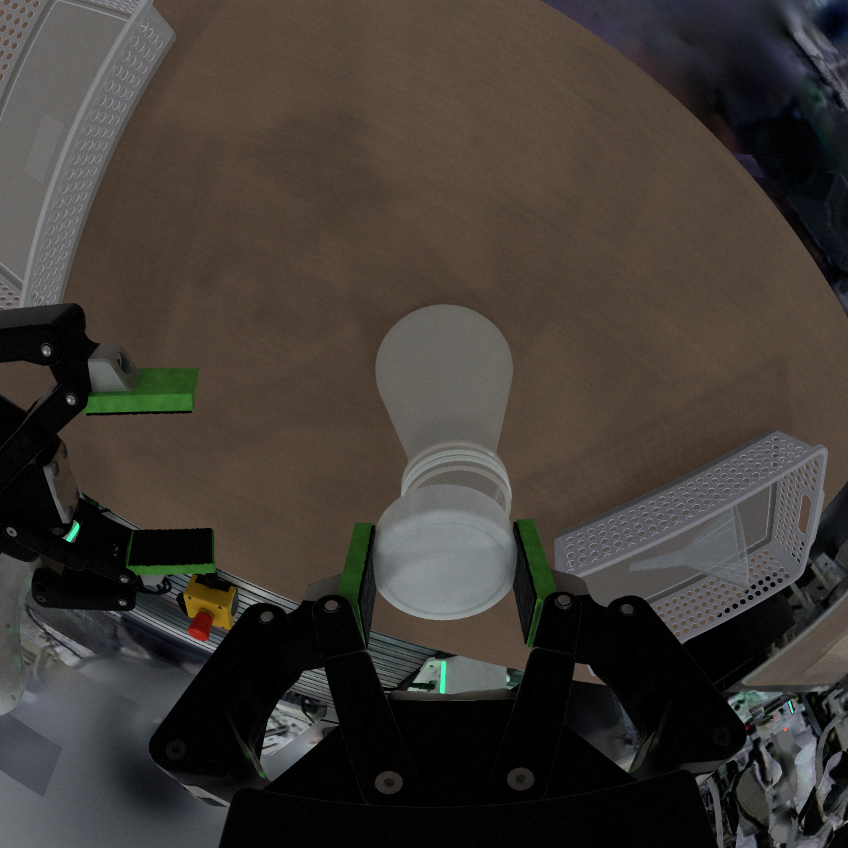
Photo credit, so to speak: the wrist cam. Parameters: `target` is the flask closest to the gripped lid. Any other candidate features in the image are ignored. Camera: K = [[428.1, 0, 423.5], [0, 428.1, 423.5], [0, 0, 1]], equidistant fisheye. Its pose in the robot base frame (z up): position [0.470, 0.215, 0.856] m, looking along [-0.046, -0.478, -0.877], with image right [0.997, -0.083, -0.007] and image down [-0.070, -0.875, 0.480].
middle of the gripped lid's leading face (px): [443, 541]
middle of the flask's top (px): [457, 511]
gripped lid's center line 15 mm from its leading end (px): [444, 566]
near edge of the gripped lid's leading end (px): [439, 483]
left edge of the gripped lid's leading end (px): [375, 545]
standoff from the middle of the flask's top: 14.5 mm
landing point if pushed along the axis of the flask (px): [442, 517]
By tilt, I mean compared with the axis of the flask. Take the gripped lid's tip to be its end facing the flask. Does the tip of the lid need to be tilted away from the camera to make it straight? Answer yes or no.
no
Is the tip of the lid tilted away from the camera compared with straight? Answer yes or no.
yes
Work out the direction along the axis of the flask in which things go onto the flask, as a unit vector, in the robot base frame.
[0.00, 0.00, -1.00]
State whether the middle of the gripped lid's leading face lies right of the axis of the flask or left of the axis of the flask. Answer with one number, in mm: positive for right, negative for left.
-6.4
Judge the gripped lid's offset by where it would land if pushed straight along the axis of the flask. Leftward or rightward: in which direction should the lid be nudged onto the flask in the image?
Rightward
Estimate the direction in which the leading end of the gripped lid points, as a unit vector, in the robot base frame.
[0.00, -0.11, -0.99]
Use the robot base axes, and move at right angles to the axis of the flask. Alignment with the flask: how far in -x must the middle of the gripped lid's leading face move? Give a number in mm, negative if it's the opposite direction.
-6.4
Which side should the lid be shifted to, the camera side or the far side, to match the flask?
The camera side, 3.2 mm.
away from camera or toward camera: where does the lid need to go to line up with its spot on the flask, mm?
toward camera, 3.2 mm
